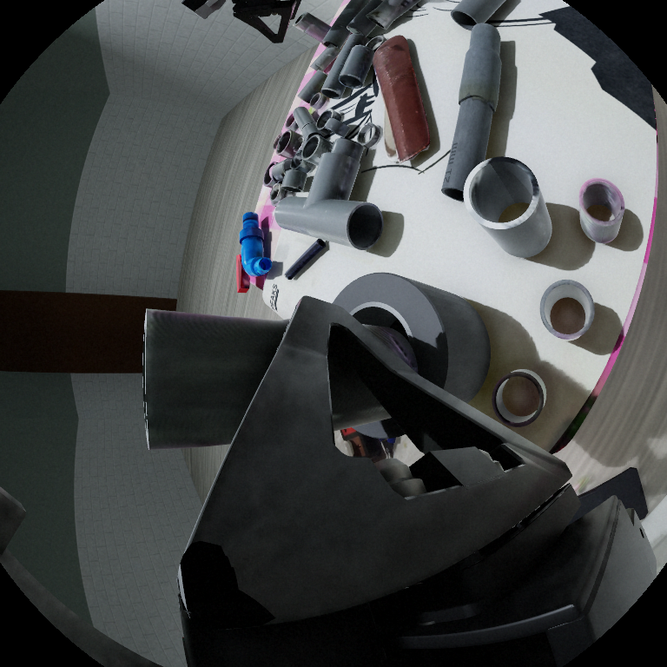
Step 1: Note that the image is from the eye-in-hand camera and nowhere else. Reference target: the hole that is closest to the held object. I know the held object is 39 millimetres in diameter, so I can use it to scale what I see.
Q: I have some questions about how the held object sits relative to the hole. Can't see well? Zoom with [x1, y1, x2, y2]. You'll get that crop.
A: [160, 180, 570, 590]
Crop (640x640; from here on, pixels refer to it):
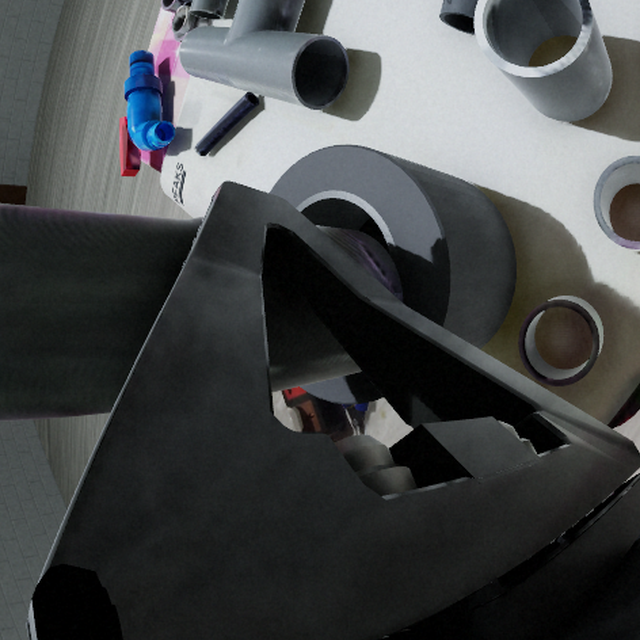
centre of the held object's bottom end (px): (344, 301)
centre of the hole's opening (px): (328, 275)
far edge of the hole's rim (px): (276, 281)
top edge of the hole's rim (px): (321, 199)
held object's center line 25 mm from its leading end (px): (274, 305)
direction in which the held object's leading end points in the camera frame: [0.76, 0.06, 0.65]
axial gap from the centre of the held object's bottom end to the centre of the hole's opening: 2.5 mm
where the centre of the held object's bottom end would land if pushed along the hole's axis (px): (350, 300)
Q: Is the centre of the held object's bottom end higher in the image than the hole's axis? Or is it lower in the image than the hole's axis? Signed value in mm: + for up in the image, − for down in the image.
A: -7.6
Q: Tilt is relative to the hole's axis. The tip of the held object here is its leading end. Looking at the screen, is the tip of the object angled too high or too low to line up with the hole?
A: Too low
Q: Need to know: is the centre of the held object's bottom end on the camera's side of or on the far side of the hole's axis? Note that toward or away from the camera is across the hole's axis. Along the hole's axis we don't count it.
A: camera's side
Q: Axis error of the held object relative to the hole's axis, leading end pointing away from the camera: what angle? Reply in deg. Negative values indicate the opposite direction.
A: -1
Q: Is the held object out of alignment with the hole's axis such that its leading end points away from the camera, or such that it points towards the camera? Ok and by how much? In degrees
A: 1° towards
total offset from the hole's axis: 10.4 mm
